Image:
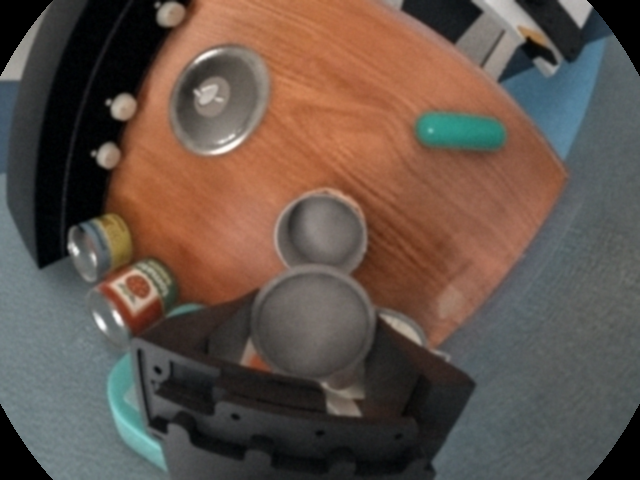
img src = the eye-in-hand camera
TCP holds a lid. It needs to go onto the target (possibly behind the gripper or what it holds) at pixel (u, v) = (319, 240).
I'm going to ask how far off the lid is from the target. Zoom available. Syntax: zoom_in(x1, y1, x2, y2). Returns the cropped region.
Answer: zoom_in(170, 150, 430, 410)
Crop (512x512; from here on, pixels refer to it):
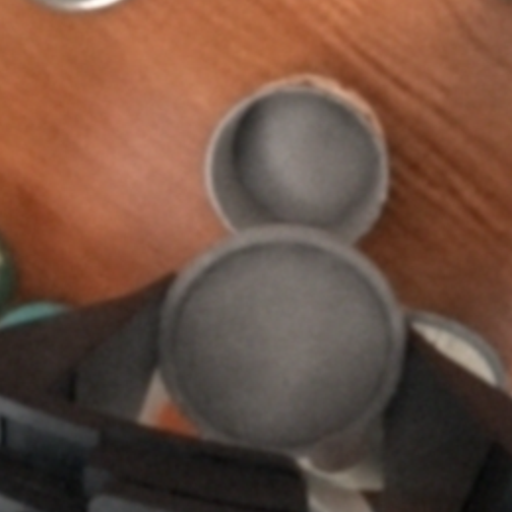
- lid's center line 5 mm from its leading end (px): (281, 349)
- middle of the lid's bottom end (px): (280, 343)
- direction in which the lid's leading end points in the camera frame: [-0.05, 0.02, 1.00]

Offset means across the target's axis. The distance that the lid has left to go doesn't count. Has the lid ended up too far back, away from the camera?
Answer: Yes

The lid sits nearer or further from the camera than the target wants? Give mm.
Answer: Further, 32 mm.

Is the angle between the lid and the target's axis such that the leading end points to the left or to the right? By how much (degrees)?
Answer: left, 4.5 deg

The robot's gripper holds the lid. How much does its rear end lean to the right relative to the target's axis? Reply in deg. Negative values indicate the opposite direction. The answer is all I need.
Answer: 4.5
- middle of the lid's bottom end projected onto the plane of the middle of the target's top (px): (301, 267)
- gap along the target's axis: 45 mm
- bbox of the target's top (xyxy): [205, 84, 389, 262]
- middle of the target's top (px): (294, 178)

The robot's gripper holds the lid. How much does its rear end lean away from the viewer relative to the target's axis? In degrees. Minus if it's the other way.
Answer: -21.3
